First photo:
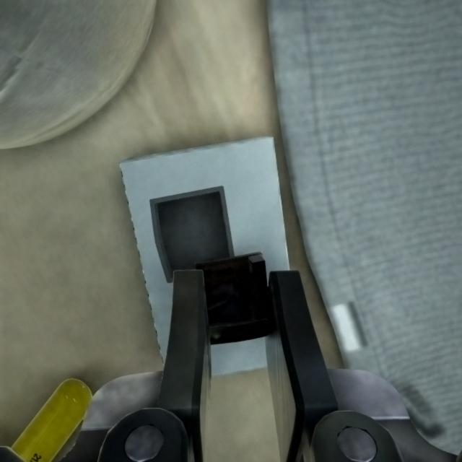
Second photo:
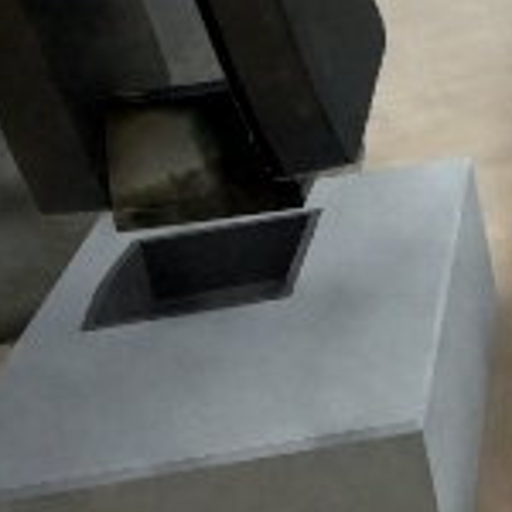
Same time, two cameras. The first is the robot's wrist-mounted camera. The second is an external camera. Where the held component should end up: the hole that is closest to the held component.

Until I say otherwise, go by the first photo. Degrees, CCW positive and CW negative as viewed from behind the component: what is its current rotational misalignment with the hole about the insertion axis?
-2°

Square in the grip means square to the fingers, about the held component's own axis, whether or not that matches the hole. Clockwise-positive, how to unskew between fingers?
+6°

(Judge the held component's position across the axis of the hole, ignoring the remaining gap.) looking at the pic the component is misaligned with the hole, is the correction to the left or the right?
to the left

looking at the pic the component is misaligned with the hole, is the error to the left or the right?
to the right

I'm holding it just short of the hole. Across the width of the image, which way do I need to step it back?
To the left.

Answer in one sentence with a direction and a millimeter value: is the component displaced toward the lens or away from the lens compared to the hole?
It is displaced 13.2 mm away from the lens.

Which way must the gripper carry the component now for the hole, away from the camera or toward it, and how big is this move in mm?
Toward the camera, 13.2 mm.
